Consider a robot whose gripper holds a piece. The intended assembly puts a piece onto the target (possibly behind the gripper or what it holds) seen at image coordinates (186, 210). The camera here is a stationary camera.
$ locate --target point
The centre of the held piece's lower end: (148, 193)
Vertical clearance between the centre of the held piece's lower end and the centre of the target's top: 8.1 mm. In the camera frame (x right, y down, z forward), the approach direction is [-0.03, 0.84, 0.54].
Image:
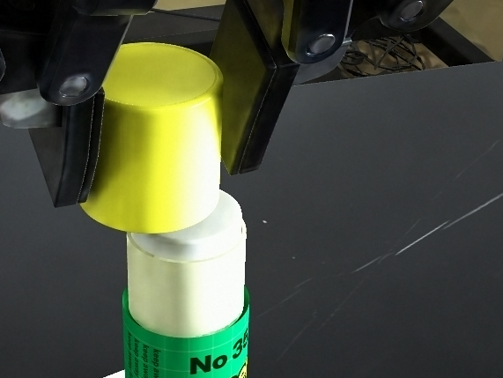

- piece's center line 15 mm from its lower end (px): (149, 133)
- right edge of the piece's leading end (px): (218, 194)
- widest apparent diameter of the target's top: 111 px
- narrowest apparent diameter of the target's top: 60 px
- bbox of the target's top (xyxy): [130, 181, 241, 241]
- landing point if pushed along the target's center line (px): (149, 225)
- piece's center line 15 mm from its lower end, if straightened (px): (147, 132)
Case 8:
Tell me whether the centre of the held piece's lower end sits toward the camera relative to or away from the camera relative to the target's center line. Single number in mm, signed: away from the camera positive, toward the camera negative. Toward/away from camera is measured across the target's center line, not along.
-6.0
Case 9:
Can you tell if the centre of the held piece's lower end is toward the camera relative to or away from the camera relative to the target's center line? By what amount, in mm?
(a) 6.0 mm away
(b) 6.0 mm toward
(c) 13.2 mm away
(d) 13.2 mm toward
b
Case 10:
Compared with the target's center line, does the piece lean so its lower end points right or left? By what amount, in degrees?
left, 1°
